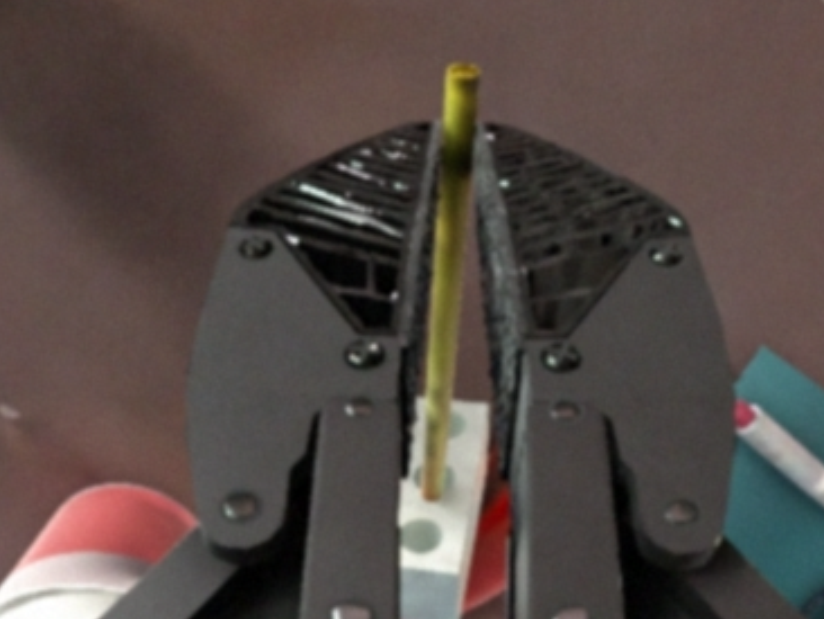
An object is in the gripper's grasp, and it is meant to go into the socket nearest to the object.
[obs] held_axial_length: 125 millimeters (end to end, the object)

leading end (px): (431, 493)
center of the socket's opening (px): (434, 477)
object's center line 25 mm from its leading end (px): (436, 436)
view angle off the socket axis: 39°
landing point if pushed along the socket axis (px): (431, 495)
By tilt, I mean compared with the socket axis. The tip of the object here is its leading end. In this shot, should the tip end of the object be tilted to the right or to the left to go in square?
It should be tilted to the right.
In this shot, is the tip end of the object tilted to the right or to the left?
It's tilted to the left.
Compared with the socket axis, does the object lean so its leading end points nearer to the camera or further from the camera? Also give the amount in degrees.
further, 2°
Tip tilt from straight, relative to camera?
2° away from the camera.
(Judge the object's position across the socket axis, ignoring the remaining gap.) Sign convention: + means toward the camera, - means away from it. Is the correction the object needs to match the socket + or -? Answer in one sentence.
The correction is -.
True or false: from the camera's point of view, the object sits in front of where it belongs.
True
